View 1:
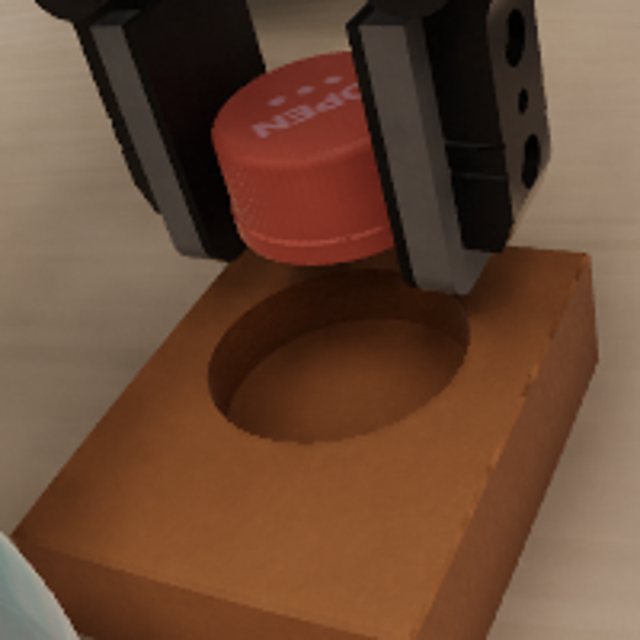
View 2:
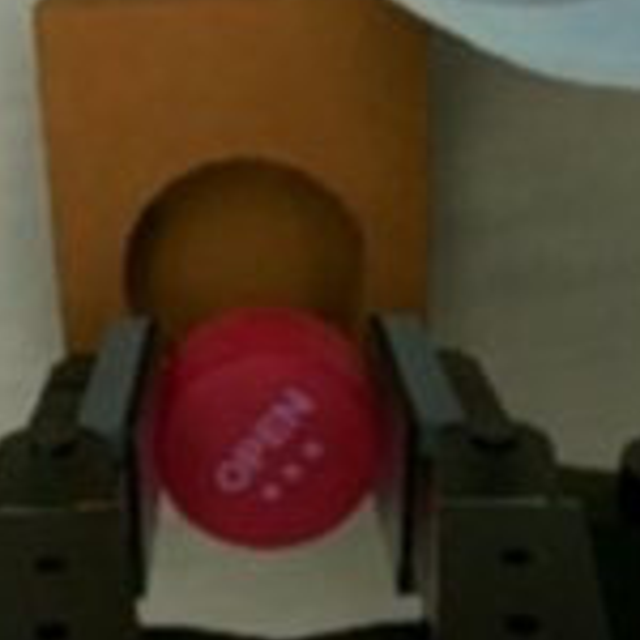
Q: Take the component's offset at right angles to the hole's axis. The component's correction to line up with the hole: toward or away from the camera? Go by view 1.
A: Toward
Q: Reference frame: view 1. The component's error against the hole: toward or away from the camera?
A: Away
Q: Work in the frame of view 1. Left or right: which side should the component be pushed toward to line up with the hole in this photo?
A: left
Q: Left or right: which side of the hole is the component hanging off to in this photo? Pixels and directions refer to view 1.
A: right
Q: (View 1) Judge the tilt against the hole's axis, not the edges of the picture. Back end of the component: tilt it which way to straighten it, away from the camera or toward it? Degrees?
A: Away from the camera, 3°
